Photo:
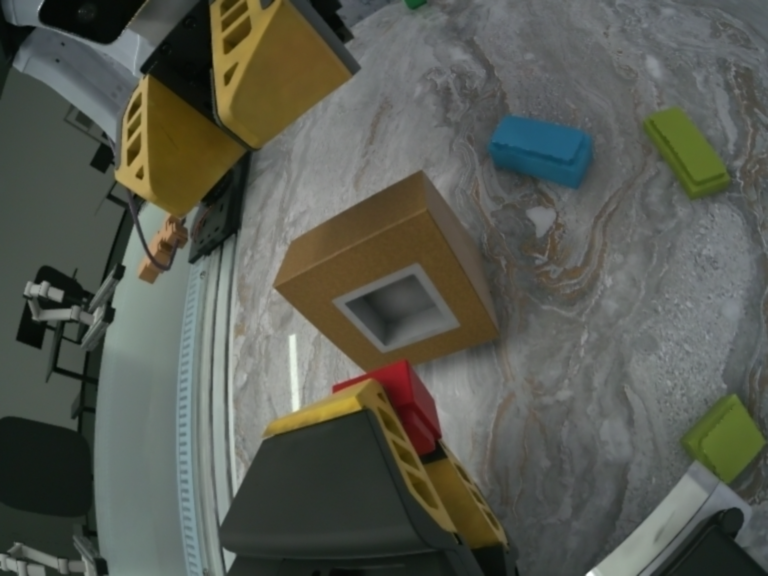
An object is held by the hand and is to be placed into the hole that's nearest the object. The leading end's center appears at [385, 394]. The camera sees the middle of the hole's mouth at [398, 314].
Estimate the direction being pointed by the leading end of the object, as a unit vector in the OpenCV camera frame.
[-0.08, -0.59, 0.81]

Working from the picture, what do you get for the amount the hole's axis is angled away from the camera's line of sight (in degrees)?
47°

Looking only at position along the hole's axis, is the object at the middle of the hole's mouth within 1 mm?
No

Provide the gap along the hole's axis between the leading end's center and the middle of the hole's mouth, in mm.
37.7 mm

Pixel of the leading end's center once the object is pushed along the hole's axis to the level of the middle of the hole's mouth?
[389, 324]

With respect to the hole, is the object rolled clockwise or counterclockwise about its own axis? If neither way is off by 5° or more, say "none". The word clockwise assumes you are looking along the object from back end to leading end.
Clockwise

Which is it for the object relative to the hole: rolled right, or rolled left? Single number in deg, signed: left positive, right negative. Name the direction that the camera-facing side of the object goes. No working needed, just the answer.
-6

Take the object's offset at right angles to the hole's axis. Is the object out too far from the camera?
Yes

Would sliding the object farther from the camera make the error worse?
Yes

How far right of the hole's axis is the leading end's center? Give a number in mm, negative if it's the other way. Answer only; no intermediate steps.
-4.0

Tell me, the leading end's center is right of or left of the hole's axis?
Left

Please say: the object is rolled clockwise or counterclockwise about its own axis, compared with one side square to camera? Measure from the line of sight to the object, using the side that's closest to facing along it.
Counterclockwise

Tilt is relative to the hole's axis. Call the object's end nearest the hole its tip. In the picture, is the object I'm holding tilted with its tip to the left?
Yes

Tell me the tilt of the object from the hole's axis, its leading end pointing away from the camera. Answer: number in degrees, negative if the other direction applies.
6

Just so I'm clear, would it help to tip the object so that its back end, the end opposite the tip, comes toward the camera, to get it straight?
No
